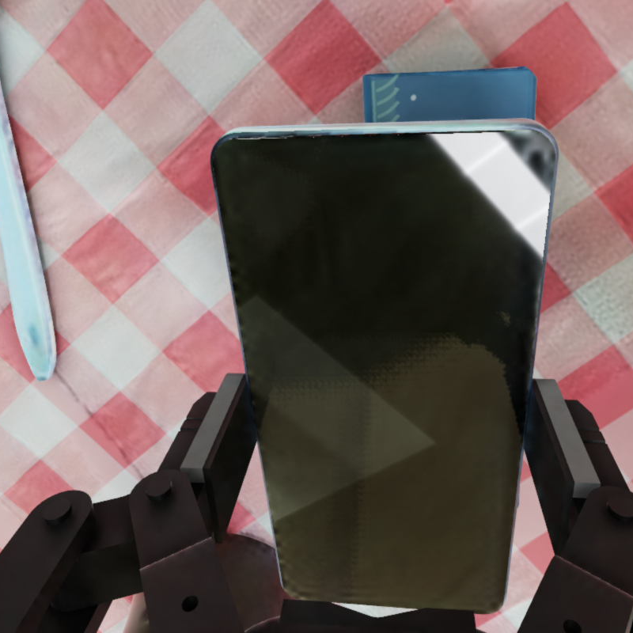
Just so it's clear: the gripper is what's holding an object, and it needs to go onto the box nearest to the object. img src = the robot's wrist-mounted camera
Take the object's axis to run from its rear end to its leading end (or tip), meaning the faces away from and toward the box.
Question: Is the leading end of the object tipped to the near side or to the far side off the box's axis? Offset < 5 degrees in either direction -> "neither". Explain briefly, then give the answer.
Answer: If it were straight, the object would be seen about 34° from end-on
It's seen about 42° from end-on
Its rear end leans 42 - 34 = 8° to the far side, so its leading end points to the near side
=> Near side
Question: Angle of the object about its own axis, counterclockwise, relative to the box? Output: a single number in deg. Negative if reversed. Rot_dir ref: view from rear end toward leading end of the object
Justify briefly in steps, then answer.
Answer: Across its leading end, its midline runs from (254, 400) to (524, 406)
Matched to the box, that would run from (254, 402) to (524, 405)
So it's rolled about 1° clockwise
=> -1
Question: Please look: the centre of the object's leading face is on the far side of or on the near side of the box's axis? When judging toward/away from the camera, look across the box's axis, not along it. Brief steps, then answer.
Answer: Leading end at (386, 403), box at (450, 320)
Gap along the axis ≈ 32.9 mm
Pushed straight on, it lands at (386, 346)
Its miss has a component of 21.0 px to the far side
Scale that way ≈ 2.71 px/mm
Offset = 21.0 / 2.71 = 7.7 mm
=> Far side
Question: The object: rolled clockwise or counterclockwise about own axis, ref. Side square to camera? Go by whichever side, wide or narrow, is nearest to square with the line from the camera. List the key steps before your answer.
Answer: Across its leading end, its midline runs from (254, 400) to (524, 406)
Square to the camera, that would run from (254, 396) to (523, 411)
So it's rolled about 2° counterclockwise
=> Counterclockwise
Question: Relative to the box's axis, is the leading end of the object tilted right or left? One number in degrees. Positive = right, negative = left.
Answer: 2
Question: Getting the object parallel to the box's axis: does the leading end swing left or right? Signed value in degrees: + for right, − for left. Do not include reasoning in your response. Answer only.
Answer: -2
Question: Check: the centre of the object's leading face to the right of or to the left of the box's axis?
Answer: Left
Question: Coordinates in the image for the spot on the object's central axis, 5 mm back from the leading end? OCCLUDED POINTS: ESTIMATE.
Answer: (385, 416)
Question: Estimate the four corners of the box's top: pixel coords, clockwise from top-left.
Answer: (365, 74), (537, 64), (518, 517), (383, 515)
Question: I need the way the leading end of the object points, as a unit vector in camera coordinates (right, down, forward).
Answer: [0.09, -0.40, 0.91]
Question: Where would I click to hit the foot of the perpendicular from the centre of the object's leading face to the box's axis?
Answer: (463, 372)
